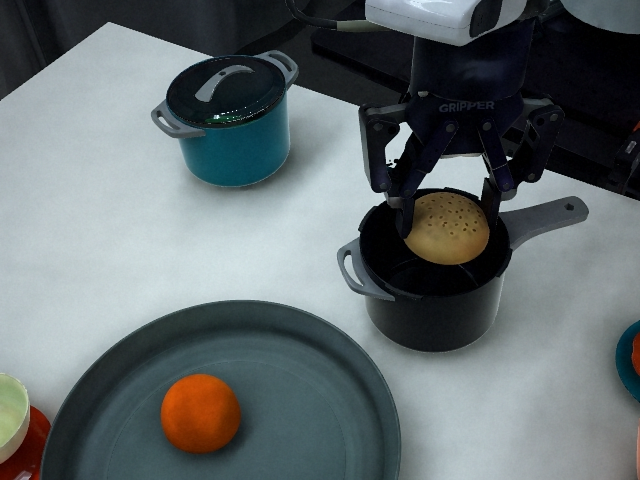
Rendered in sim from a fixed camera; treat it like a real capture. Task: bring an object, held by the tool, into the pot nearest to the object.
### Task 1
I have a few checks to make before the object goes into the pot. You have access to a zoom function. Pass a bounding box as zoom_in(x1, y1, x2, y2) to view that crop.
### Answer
zoom_in(330, 150, 640, 460)
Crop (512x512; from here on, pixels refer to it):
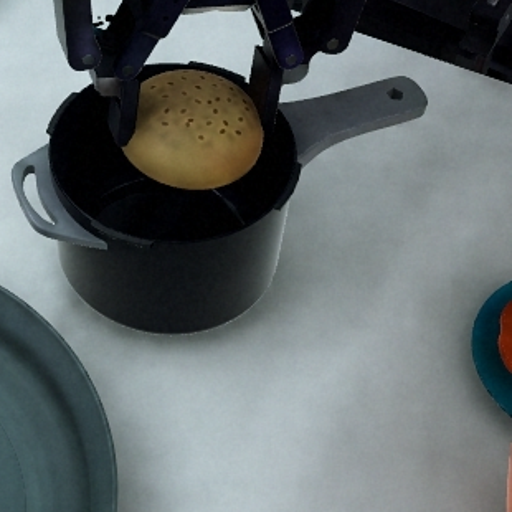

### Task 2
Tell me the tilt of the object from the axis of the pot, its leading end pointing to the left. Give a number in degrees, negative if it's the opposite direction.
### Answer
5

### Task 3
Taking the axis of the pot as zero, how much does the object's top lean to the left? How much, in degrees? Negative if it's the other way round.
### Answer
-5

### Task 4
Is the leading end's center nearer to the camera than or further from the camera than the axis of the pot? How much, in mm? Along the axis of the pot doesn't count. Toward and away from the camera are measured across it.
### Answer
4.8 mm further

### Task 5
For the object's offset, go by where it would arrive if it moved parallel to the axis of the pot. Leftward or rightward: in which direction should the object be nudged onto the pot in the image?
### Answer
Leftward

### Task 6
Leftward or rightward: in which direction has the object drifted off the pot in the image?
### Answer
Rightward
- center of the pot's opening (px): [171, 148]
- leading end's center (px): [189, 136]
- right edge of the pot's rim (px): [294, 155]
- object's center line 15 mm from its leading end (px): [194, 113]
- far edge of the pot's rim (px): [176, 65]
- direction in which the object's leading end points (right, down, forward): [-0.03, 0.68, 0.73]
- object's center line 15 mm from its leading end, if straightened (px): [190, 113]
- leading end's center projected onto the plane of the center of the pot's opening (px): [189, 142]
